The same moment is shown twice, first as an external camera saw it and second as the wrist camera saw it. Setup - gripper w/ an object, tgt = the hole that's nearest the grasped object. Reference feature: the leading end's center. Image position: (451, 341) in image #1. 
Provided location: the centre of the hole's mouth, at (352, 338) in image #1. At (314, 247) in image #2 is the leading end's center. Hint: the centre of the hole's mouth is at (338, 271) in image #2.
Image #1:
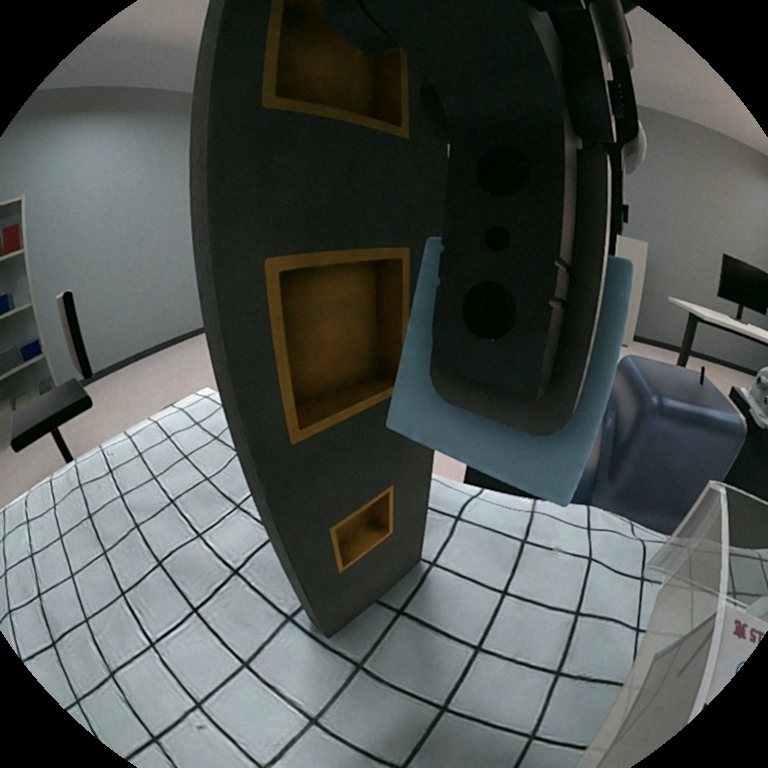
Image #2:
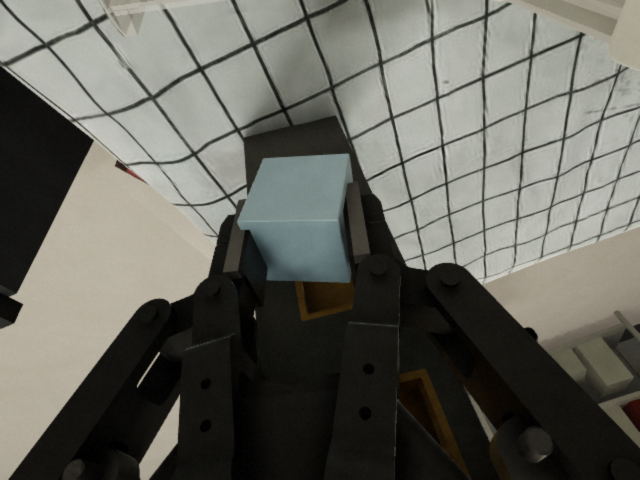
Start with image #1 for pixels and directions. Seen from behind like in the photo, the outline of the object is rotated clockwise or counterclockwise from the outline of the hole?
clockwise
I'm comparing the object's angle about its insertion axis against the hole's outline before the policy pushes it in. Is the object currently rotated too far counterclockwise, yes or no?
No.
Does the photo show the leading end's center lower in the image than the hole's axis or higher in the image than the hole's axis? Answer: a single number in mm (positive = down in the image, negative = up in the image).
-6
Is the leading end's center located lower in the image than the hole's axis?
no
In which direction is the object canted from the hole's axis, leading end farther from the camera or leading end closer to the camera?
closer
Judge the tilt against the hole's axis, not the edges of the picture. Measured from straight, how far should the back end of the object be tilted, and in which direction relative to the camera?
2°, toward the camera
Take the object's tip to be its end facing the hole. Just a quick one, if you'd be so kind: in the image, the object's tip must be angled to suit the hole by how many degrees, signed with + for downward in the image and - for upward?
-2°
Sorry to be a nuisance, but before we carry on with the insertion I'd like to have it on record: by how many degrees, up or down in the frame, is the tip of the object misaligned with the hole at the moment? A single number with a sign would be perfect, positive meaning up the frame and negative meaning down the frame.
-2°
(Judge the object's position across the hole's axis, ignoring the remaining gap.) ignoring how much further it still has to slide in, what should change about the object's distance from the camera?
make it closer
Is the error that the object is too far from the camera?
Yes
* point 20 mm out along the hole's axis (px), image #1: (414, 357)
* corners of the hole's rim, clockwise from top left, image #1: (278, 271), (402, 257), (401, 382), (299, 431)
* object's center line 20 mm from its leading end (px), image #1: (536, 364)
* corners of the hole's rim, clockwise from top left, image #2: (295, 251), (365, 235), (388, 294), (306, 314)
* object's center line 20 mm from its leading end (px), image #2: (304, 214)
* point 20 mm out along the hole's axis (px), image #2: (333, 244)
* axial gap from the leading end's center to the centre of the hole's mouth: 23 mm
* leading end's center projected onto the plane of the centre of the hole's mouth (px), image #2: (321, 279)
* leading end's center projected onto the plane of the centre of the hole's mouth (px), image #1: (377, 322)
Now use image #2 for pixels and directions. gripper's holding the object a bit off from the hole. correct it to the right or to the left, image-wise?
to the right
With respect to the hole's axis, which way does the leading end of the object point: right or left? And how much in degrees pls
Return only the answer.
2° right
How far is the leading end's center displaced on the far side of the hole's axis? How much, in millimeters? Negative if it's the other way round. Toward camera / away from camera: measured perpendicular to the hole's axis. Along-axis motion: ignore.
-3
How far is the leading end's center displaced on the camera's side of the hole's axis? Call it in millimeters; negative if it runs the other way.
3
